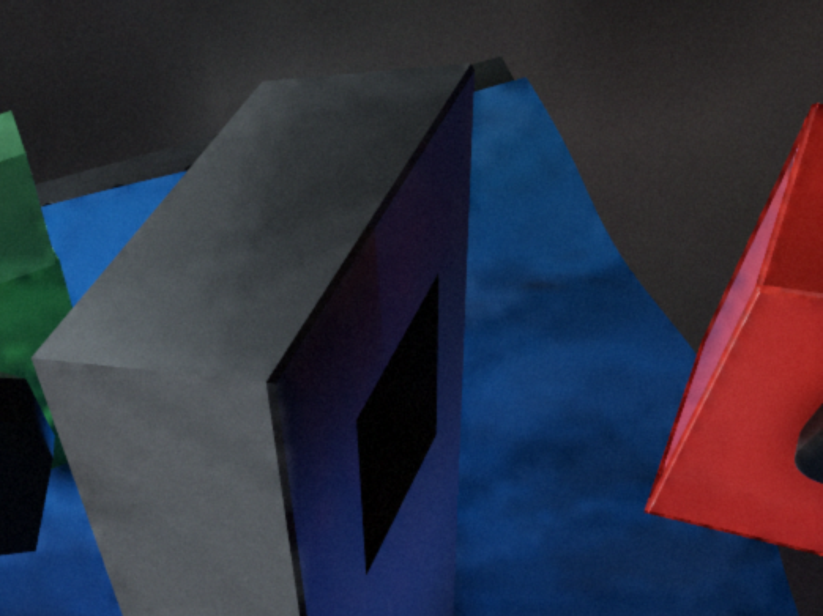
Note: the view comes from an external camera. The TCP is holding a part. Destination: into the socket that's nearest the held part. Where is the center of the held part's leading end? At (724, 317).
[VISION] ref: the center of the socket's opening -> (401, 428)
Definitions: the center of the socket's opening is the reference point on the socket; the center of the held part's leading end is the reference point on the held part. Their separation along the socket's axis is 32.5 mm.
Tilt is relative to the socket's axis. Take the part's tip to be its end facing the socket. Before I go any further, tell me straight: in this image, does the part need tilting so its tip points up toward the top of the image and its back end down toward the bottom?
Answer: No
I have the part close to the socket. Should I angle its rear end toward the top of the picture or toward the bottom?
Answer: Top
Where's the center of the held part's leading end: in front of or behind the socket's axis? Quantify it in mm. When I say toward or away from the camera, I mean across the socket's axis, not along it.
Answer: in front, 15.7 mm
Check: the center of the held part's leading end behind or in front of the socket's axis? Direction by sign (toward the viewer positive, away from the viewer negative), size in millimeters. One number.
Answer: 15.7
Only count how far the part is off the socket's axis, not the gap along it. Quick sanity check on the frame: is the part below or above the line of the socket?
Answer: Above
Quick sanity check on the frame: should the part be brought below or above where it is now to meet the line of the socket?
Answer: Below
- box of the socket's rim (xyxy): [356, 272, 438, 576]
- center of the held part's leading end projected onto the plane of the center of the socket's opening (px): (391, 300)
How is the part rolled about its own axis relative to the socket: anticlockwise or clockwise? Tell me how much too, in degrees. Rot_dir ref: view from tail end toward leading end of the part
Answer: anticlockwise, 1 deg
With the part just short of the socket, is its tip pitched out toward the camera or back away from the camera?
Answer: Out toward the camera
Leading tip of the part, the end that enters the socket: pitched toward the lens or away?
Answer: Toward the lens
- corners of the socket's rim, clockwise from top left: (438, 272), (436, 434), (366, 576), (356, 419)
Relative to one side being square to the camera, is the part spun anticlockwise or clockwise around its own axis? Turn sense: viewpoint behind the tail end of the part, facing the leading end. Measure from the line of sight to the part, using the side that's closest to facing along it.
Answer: anticlockwise
